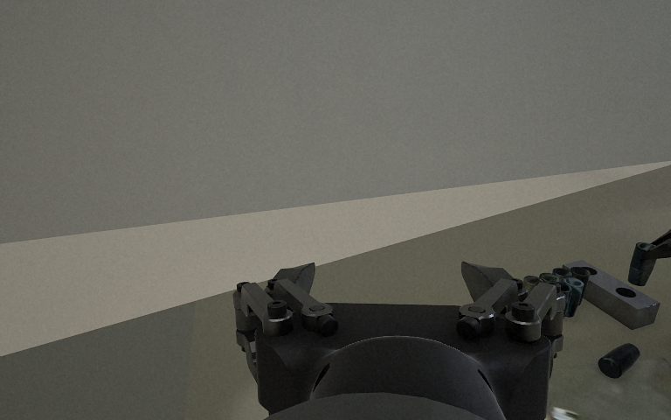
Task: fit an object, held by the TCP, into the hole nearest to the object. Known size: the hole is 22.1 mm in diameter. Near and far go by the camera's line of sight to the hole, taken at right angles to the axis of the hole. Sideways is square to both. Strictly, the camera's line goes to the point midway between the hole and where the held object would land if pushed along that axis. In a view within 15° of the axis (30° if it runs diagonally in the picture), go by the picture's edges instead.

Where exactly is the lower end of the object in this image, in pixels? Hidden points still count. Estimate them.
(636, 281)
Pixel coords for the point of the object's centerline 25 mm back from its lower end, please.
(641, 265)
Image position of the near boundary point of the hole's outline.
(624, 296)
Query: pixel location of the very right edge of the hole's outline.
(636, 295)
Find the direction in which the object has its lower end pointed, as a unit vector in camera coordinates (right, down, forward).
[0.06, 0.91, 0.41]
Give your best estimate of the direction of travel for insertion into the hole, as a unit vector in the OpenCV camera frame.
[0.06, 0.92, 0.40]
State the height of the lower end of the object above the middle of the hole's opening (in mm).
26.4
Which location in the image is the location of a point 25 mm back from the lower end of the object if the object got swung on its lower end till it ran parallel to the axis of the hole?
(641, 265)
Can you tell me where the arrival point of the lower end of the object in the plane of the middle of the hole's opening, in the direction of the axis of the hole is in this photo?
(631, 298)
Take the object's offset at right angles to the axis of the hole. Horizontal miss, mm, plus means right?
7.6 mm
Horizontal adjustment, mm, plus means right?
-7.6 mm
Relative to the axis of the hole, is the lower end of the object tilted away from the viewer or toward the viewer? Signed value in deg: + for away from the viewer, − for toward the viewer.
1
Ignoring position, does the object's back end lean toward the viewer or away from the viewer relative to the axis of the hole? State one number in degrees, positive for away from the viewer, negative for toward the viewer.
-1
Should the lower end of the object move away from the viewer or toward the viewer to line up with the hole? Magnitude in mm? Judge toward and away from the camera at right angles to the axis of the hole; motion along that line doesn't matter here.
Unclear from this view: somewhere between 6.0 mm away and 18.0 mm away. A closer look or another angle would help.
